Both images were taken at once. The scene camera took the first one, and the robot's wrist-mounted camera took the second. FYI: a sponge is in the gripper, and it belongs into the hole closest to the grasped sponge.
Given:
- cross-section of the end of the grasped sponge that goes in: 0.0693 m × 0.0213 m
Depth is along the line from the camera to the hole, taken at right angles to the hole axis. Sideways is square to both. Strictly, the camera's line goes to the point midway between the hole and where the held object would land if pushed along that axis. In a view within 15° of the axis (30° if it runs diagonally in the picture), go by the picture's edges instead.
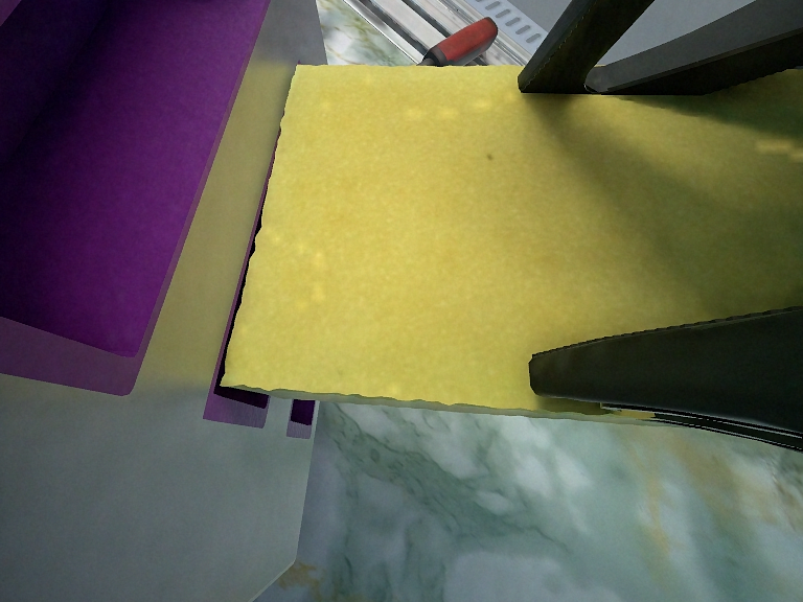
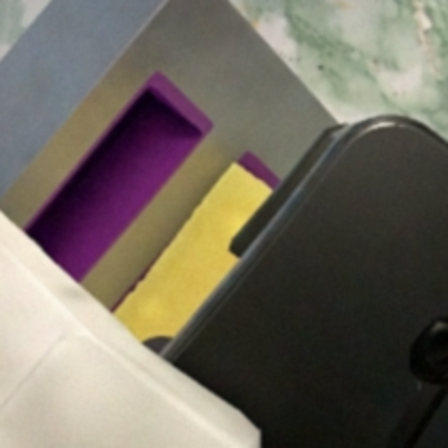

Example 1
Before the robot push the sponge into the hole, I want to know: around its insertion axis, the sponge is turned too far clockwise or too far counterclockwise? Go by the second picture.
Too far counterclockwise
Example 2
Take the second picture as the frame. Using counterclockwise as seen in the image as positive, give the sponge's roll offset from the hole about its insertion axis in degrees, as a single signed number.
3
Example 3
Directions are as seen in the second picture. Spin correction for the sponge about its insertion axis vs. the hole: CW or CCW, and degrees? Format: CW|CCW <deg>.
CW 3
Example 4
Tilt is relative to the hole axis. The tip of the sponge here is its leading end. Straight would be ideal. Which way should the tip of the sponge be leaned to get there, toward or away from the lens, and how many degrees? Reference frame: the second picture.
Toward the lens, 2°
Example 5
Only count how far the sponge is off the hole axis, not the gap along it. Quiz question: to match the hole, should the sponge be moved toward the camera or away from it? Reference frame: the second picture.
Away from it
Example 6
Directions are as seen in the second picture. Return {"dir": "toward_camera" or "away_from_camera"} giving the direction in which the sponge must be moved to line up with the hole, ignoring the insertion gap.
{"dir": "away_from_camera"}
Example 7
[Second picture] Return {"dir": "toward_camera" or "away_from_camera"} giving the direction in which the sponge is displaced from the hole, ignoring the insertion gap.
{"dir": "toward_camera"}
